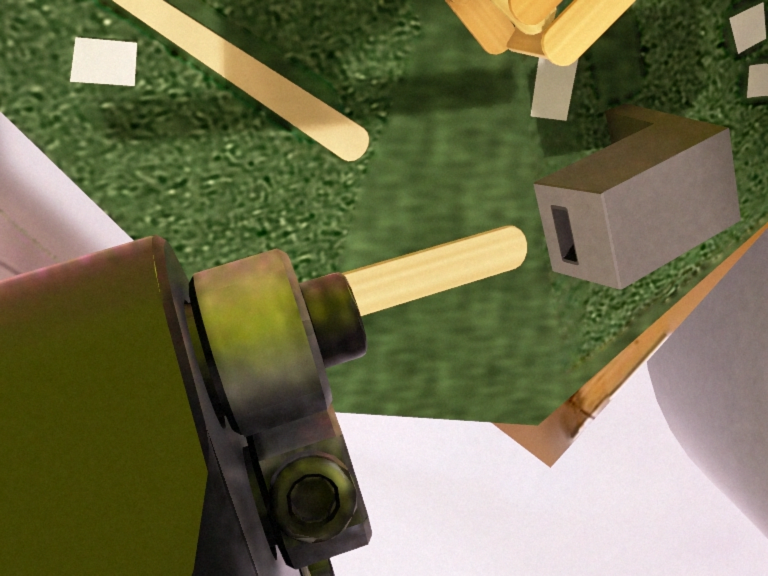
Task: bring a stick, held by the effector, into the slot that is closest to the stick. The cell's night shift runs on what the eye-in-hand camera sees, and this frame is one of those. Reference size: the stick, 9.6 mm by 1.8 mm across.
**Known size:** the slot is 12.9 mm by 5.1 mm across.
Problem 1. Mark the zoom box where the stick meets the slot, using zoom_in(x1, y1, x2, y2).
zoom_in(390, 100, 640, 350)
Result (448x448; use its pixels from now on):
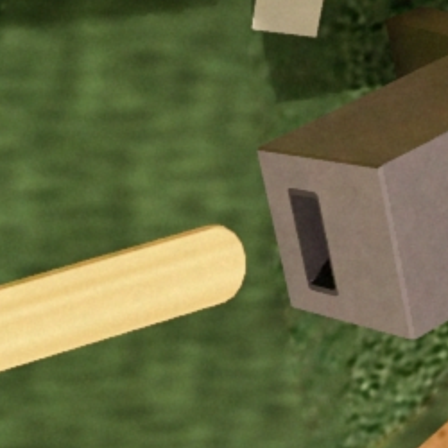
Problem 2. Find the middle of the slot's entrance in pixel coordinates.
x=313, y=242
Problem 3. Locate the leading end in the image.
x=242, y=256
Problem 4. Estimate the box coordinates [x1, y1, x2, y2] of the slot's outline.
[290, 193, 336, 290]
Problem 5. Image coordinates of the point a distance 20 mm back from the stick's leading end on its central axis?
x=98, y=298
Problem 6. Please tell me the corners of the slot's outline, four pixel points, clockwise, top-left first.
x=290, y=193, x=316, y=198, x=336, y=290, x=309, y=284
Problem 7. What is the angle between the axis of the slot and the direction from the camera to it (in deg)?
54.9
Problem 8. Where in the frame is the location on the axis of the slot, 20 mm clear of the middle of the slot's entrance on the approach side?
x=193, y=305
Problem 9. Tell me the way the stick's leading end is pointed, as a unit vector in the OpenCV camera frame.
[0.90, -0.27, 0.33]
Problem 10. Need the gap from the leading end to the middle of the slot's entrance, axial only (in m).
0.013
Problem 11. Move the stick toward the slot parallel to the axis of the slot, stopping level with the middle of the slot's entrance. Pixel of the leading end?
x=322, y=214
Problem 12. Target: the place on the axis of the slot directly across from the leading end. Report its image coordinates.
x=234, y=283
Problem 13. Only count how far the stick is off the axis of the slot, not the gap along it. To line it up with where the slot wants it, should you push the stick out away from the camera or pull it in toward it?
Push out
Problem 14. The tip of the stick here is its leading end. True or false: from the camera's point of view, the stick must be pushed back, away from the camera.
True
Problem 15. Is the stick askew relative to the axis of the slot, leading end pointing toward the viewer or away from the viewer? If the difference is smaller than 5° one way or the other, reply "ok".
ok
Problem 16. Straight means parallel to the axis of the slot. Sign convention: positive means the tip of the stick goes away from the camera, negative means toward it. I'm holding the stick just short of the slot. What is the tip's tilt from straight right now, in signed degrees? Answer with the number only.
-3.2
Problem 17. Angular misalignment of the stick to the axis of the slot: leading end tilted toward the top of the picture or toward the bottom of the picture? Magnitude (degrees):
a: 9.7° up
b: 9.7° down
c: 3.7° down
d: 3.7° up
b
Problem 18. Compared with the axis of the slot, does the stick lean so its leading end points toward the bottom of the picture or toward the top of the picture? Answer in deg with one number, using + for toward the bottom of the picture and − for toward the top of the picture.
9.7
